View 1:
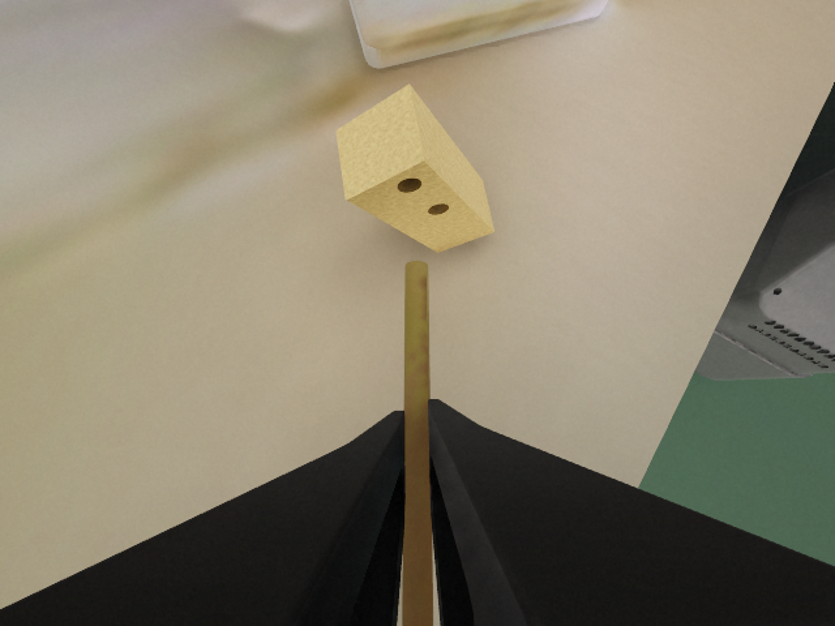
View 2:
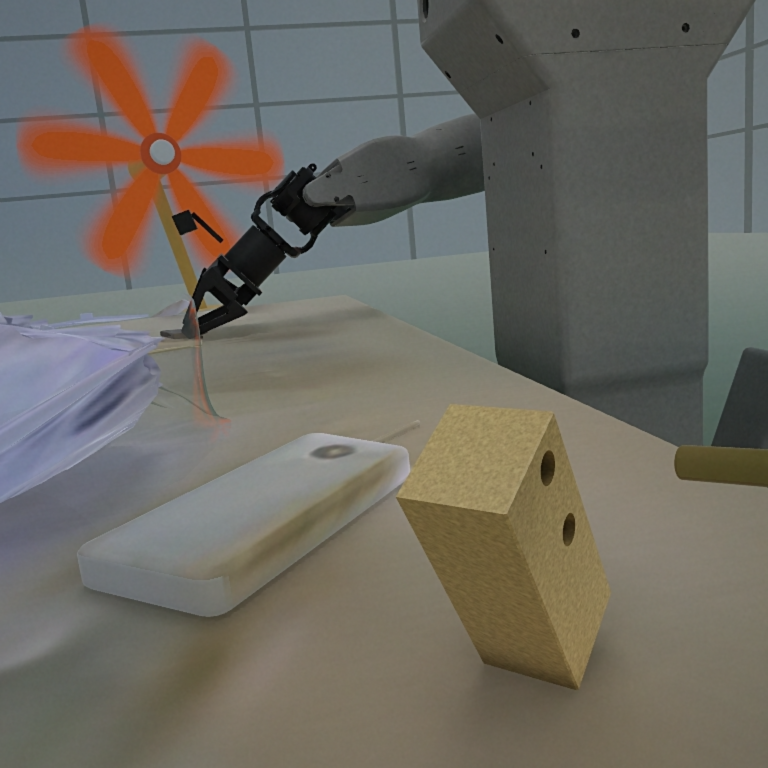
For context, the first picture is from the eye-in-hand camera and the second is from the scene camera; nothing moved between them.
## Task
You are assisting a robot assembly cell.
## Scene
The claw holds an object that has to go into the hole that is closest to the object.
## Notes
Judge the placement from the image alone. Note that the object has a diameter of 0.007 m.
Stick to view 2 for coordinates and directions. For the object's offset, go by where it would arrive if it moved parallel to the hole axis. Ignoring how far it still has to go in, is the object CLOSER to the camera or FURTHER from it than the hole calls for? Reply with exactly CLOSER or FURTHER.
CLOSER
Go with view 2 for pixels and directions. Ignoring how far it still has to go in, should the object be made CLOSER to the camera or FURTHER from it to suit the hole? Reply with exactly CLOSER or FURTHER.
FURTHER
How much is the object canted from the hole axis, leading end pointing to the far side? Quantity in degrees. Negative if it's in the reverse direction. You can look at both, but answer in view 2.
10.6
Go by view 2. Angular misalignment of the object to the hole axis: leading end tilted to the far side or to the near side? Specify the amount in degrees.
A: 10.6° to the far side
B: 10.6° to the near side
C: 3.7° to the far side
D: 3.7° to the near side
A
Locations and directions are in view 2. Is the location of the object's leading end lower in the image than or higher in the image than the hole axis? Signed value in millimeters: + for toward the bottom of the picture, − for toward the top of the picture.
-4.3
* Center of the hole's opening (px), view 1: (409, 185)
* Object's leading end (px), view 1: (416, 265)
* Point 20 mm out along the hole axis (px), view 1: (419, 241)
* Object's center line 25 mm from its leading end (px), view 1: (416, 348)
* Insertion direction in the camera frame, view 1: [-0.17, -0.96, 0.21]
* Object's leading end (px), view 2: (681, 462)
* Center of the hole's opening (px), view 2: (547, 468)
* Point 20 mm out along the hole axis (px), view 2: (636, 478)
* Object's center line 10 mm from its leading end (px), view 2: (732, 465)
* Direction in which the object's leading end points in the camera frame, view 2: [-0.70, 0.01, 0.71]
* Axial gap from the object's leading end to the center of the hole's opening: 29.7 mm
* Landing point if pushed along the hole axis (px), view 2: (542, 448)
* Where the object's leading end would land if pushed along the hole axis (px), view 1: (400, 176)
